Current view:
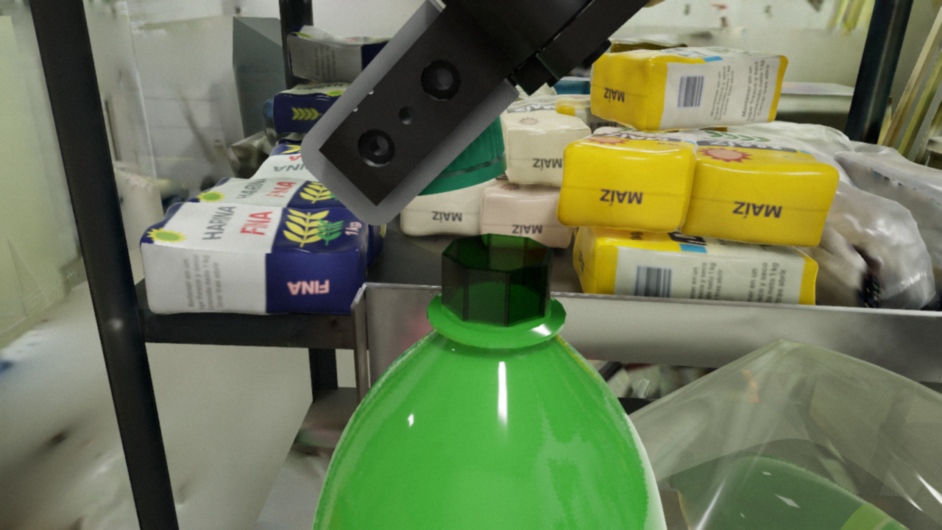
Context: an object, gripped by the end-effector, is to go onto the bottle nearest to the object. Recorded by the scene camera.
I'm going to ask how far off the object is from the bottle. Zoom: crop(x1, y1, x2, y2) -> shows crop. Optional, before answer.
crop(210, 0, 640, 430)
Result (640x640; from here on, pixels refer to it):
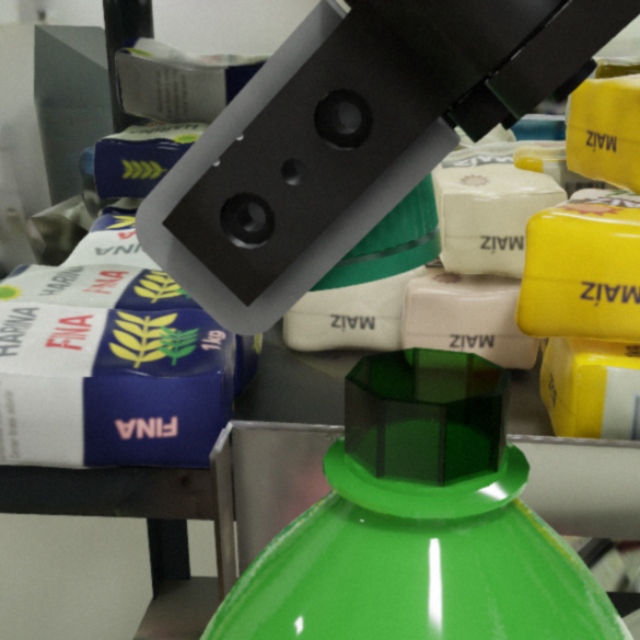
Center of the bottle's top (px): (429, 374)
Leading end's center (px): (336, 263)
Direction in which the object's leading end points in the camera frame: [0.14, 0.93, 0.35]
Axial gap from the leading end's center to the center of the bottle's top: 17 mm
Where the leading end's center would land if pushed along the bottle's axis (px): (336, 372)
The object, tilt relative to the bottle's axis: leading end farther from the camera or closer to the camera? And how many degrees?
1 degree closer
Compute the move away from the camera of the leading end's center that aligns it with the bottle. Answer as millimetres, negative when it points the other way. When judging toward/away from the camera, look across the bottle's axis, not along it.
0
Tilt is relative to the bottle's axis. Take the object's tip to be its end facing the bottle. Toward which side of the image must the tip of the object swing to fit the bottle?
Left
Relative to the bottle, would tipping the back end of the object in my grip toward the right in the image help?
Yes
